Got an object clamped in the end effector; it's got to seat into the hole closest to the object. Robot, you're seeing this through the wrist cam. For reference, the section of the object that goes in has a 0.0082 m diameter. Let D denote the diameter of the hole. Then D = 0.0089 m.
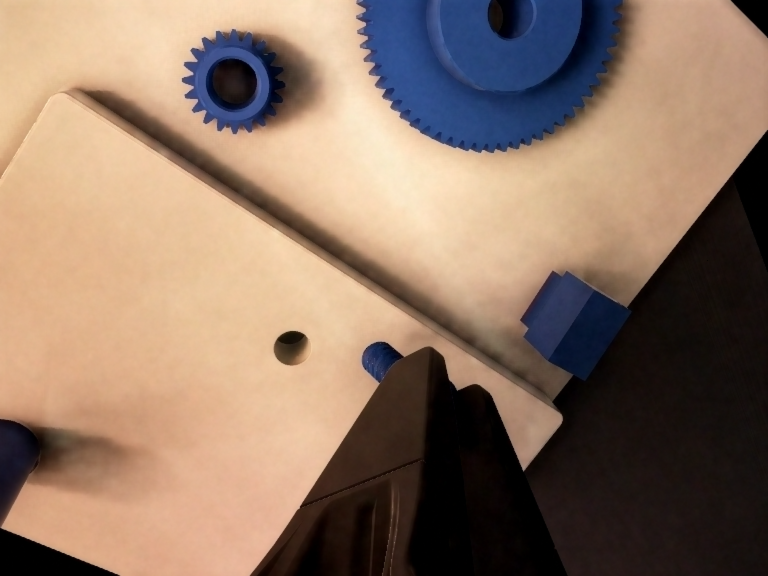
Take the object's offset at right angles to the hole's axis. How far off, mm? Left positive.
-18.8 mm

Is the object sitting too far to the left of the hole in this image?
No

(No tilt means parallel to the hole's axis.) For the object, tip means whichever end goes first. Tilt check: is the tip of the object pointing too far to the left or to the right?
left

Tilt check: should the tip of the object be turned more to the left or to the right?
right
